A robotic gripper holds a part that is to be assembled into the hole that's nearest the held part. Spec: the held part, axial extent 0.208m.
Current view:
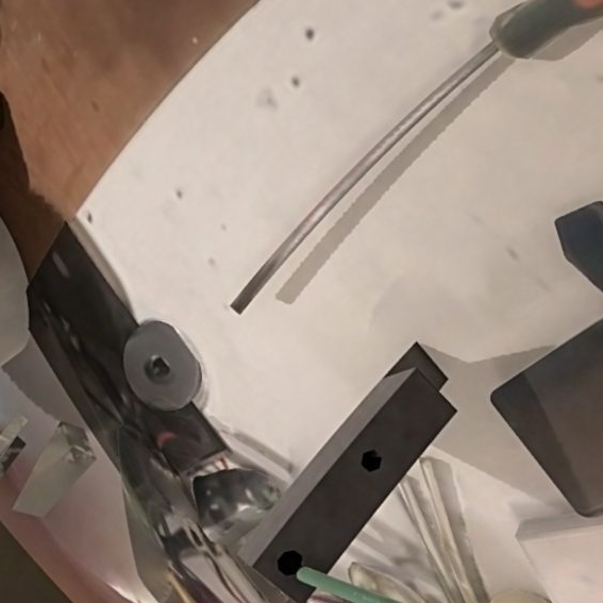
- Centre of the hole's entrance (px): (290, 562)
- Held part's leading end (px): (303, 573)
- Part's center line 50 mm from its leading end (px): (361, 597)
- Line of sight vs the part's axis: 21.5 deg
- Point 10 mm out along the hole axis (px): (296, 566)
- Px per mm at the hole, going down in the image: 2.6
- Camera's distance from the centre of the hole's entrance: 25.3 cm
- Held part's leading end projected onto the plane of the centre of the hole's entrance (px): (294, 567)
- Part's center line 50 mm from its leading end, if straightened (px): (343, 599)
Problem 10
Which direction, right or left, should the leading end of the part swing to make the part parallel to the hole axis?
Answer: Right
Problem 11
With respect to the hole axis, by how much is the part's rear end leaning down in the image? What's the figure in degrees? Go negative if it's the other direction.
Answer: 0.0
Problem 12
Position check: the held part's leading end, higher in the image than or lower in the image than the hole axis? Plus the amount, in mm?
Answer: Lower, 2.0 mm
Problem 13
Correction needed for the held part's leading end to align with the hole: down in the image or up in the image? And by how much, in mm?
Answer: Up, 2.0 mm
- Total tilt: 6.4 deg
